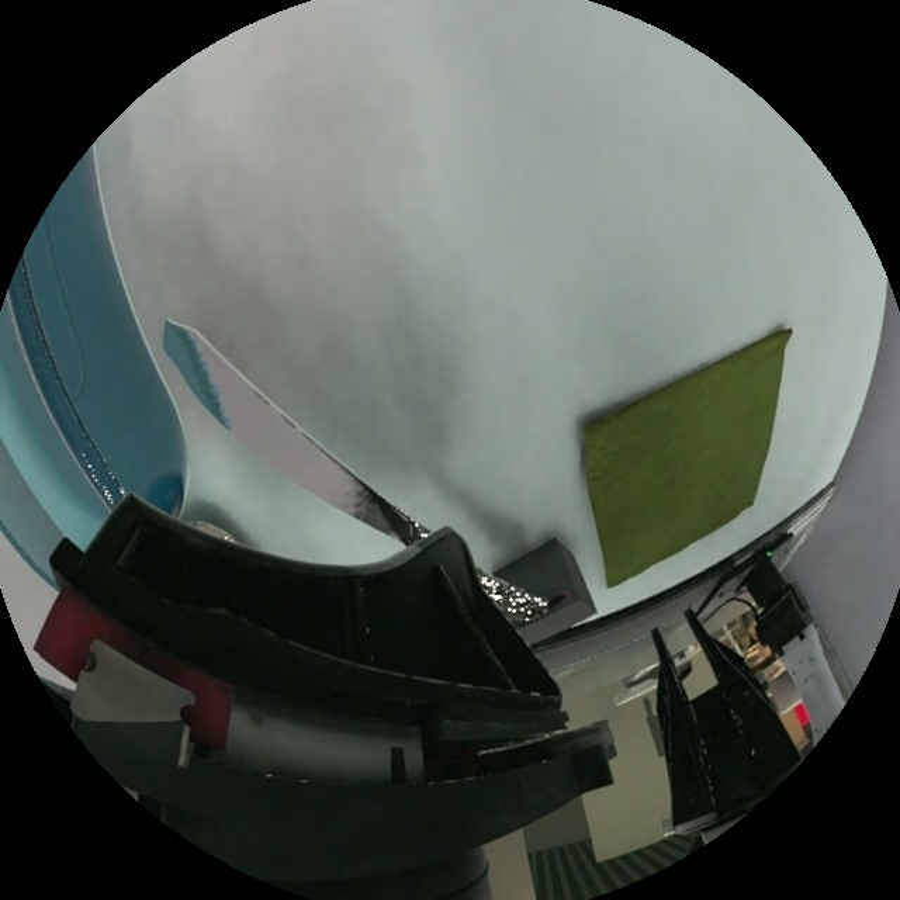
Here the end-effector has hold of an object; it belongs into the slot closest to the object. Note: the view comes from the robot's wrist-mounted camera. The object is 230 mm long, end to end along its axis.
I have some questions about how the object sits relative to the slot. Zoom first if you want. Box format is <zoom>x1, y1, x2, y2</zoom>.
<zoom>450, 550, 600, 700</zoom>
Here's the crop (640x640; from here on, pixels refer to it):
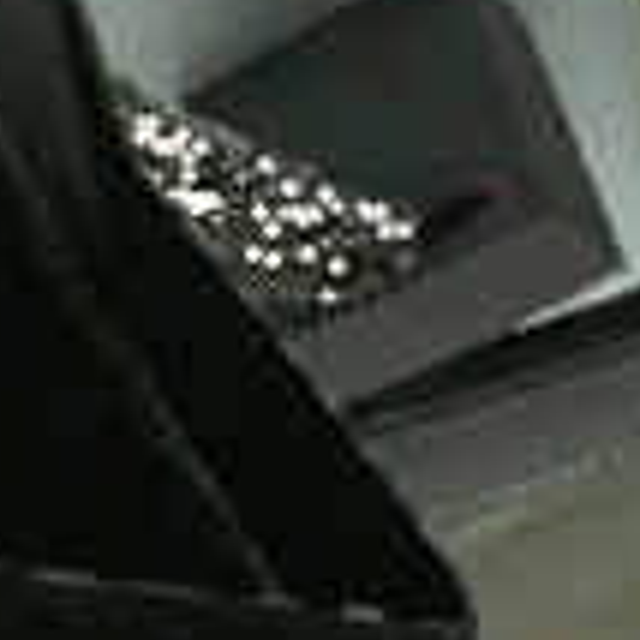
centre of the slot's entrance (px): (414, 237)
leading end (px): (384, 280)
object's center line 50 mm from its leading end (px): (185, 168)
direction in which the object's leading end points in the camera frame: [0.66, 0.61, 0.44]
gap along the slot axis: 1 mm
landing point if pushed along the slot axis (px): (387, 281)
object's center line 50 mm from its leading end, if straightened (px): (195, 176)

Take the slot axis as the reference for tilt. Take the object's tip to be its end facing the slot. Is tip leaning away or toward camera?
toward
